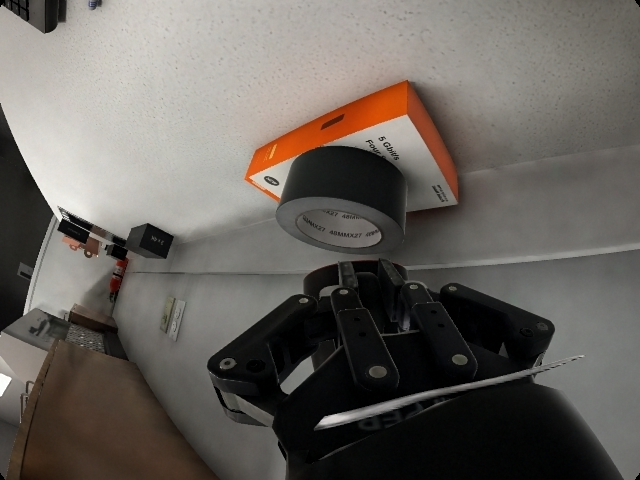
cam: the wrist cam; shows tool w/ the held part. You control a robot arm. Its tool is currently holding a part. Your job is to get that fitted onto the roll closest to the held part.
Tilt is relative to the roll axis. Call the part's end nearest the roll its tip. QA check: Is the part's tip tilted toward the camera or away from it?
The tip is tilted 4.9° away from the camera.
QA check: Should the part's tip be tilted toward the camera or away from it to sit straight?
The tip should be tilted 4.9° toward the camera.
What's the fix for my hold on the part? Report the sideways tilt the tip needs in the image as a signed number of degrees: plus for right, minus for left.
13.9°
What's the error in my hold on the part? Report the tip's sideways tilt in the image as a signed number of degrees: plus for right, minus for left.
-13.9°
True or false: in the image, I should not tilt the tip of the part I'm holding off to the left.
True
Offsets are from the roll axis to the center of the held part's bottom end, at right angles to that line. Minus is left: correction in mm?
-22 mm
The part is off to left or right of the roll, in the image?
Right
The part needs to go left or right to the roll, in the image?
Left
